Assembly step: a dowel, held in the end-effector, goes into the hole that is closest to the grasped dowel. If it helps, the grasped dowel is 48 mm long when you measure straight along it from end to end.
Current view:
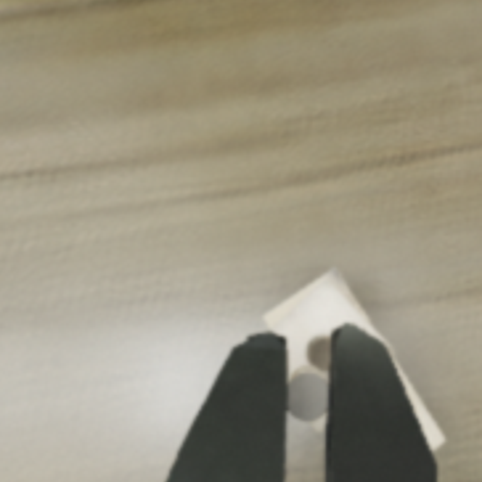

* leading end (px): [307, 382]
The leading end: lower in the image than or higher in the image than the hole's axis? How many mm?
lower, 7.8 mm
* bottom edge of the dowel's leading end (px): [307, 401]
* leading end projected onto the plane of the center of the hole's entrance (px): [307, 383]
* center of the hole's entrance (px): [323, 352]
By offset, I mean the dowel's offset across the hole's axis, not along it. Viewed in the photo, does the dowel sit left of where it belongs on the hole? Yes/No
Yes
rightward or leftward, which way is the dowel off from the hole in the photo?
leftward
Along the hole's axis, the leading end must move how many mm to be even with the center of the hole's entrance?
Hard to tell when looking along the axis: about 0 to 15 mm. A side view would settle it.
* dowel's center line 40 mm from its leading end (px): [307, 393]
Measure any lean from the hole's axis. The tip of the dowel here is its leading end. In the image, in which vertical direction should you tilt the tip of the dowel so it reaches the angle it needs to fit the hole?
Down
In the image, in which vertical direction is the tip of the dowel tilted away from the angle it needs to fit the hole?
Up
